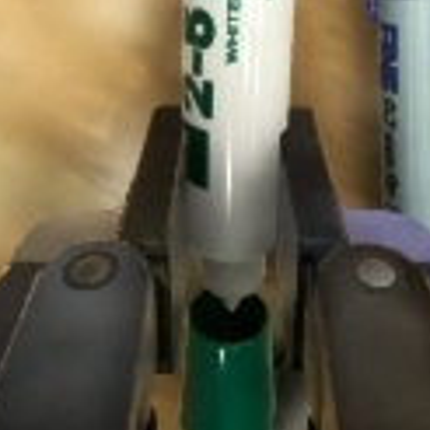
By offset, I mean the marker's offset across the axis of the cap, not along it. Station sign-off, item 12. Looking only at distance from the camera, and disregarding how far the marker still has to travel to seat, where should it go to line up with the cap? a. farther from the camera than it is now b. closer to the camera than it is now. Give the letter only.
a
